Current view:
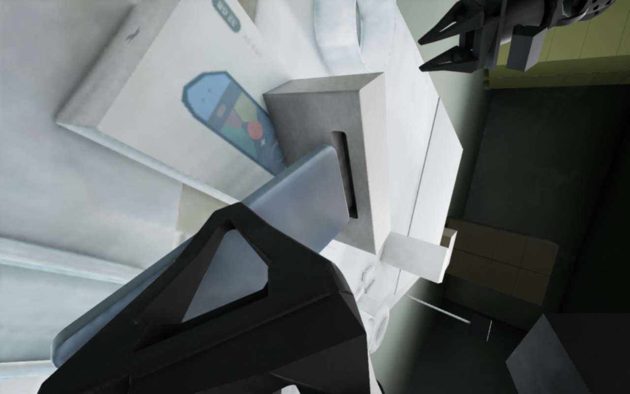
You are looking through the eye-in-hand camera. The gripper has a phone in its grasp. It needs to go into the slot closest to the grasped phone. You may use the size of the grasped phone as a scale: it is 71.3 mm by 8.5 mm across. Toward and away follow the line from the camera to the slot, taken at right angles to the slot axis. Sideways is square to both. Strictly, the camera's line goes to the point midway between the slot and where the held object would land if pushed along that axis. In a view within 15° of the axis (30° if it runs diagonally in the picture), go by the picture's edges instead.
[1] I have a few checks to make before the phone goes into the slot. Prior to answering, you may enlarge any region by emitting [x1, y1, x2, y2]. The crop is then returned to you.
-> [80, 20, 450, 390]
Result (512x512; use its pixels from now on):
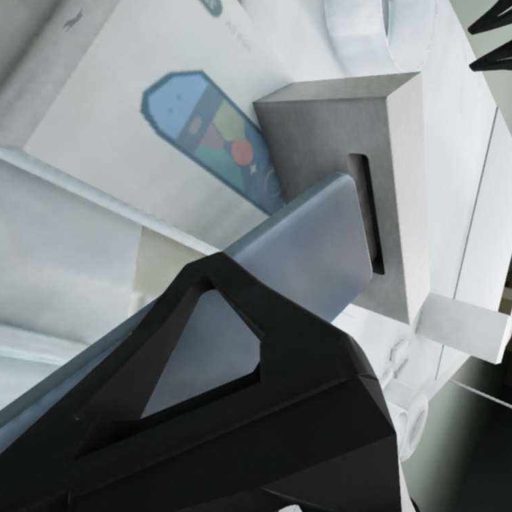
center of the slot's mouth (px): (367, 220)
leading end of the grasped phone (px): (360, 227)
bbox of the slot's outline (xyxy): [345, 152, 385, 276]
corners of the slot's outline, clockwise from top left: (345, 152), (367, 154), (385, 276), (367, 270)
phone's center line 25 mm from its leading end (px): (326, 257)
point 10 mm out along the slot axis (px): (357, 231)
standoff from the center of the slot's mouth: 7 mm
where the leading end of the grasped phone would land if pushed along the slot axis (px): (366, 220)

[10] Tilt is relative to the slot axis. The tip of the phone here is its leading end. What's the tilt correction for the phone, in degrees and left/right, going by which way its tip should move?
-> 6° left

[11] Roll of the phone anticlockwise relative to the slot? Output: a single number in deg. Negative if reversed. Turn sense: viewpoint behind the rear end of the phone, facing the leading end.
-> -1

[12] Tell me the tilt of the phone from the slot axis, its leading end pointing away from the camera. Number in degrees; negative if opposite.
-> -8

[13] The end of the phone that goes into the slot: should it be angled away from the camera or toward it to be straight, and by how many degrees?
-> Away from the camera, 8°
